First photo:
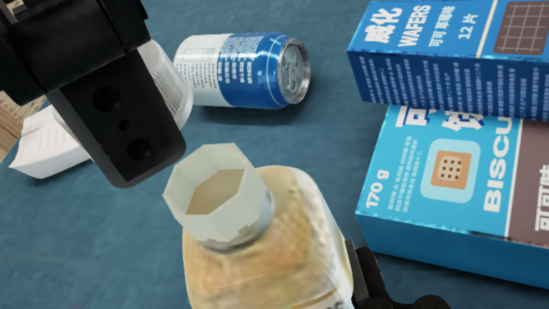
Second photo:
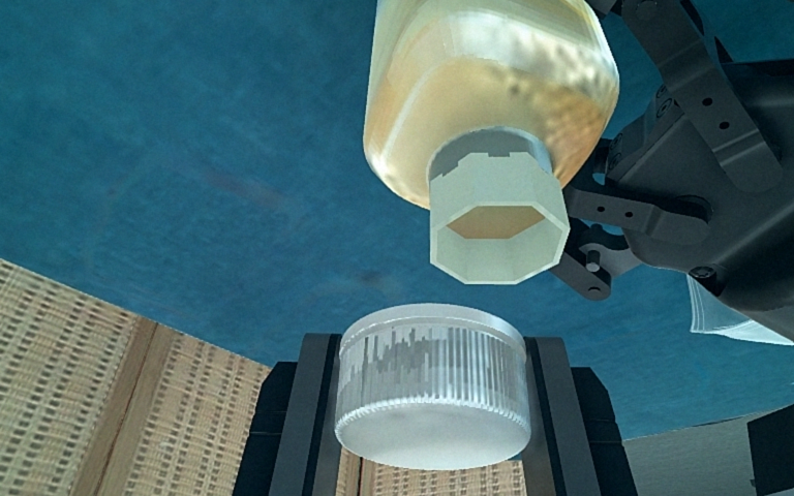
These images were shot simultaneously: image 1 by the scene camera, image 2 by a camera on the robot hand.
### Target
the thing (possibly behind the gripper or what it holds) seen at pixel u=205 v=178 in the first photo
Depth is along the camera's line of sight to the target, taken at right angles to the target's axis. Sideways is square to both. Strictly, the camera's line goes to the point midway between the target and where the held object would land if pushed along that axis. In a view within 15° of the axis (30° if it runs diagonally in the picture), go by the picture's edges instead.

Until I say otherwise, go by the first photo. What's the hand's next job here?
Shift the held cap 0.004 m to the right and 0.014 m toward the viewer. Then slide it straight on.

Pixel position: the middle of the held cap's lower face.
(139, 119)

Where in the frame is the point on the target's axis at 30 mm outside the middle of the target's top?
(155, 117)

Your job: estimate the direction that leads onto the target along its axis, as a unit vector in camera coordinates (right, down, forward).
[0.35, 0.60, 0.72]

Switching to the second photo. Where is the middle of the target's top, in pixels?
(496, 247)

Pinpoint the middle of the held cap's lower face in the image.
(431, 352)

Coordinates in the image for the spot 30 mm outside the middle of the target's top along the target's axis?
(509, 374)

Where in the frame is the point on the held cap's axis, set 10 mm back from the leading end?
(431, 400)

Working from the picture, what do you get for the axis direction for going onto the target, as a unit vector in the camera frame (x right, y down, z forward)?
[0.04, -0.79, 0.62]

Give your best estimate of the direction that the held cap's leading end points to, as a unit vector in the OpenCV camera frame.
[0.04, -0.78, 0.63]

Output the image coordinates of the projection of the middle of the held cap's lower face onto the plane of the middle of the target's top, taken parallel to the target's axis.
(431, 259)

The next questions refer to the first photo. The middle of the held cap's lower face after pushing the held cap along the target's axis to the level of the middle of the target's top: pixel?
(177, 164)
